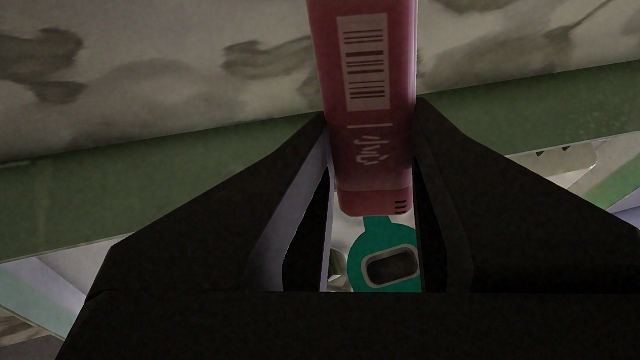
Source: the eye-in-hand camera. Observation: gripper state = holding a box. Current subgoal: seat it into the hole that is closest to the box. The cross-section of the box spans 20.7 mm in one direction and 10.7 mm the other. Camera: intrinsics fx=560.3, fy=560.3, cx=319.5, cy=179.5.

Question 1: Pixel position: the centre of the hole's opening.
(391, 265)

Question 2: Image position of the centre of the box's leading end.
(376, 204)

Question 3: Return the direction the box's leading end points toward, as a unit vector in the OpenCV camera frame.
[0.12, 0.59, 0.80]

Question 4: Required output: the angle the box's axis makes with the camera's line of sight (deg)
34

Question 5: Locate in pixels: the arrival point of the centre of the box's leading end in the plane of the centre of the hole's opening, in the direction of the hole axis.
(384, 278)

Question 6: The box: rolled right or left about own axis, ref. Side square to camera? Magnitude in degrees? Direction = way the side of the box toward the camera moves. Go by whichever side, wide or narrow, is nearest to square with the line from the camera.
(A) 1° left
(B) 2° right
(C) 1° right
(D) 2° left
D

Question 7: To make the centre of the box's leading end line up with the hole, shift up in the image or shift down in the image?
Up

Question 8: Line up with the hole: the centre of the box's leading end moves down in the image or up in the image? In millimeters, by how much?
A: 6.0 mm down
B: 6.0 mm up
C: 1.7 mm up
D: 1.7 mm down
B

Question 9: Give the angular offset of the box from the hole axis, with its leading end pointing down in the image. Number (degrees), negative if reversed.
16

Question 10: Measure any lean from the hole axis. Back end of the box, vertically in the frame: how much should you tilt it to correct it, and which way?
16°, down

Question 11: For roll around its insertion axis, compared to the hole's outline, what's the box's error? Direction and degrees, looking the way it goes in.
Clockwise 16°
